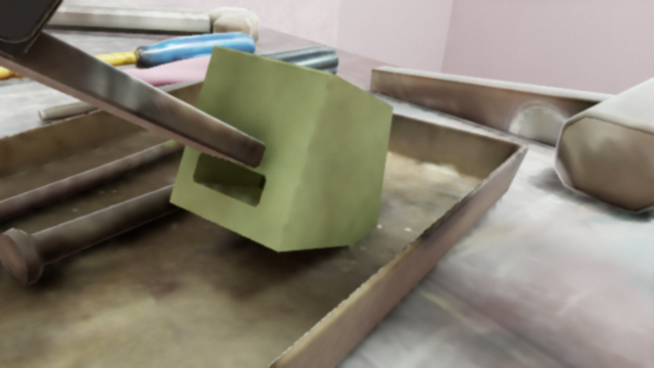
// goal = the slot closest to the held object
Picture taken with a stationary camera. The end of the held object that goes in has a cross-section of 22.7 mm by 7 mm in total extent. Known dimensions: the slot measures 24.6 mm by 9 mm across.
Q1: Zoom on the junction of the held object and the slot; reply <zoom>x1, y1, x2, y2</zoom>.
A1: <zoom>0, 0, 320, 320</zoom>
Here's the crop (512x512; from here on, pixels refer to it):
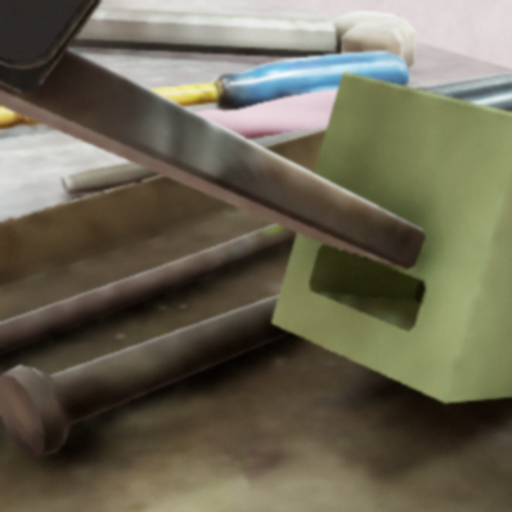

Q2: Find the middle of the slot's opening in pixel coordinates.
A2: (364, 285)

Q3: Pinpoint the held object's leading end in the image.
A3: (376, 239)

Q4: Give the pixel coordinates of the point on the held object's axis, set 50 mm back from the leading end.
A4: (94, 108)

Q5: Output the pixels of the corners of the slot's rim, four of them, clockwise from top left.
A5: (320, 241), (427, 282), (412, 333), (307, 289)

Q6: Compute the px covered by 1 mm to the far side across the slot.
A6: 4.6

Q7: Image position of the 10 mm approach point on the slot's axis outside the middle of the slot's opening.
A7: (326, 281)

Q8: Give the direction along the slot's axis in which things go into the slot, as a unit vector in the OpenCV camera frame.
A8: [0.46, 0.07, 0.88]

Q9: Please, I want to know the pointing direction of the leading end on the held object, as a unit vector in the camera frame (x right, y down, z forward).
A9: [0.56, 0.27, 0.78]

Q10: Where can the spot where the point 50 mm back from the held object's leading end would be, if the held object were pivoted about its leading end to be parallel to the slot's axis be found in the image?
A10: (113, 186)

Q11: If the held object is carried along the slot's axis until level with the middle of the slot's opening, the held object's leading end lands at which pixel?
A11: (382, 240)

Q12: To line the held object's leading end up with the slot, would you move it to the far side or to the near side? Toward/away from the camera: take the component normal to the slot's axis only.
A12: far side

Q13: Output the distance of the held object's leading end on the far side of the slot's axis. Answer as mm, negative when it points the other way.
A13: -2.2

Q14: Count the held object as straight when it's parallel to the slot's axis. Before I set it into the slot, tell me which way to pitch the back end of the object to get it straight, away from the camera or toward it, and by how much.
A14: Toward the camera by 9.1°

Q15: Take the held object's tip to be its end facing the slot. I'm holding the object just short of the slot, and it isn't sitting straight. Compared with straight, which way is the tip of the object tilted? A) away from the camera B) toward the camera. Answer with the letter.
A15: B

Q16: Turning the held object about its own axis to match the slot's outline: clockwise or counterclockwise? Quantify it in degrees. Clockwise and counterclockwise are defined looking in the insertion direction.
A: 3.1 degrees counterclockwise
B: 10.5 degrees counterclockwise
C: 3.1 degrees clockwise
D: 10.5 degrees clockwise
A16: C

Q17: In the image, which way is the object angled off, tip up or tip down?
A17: Tip down
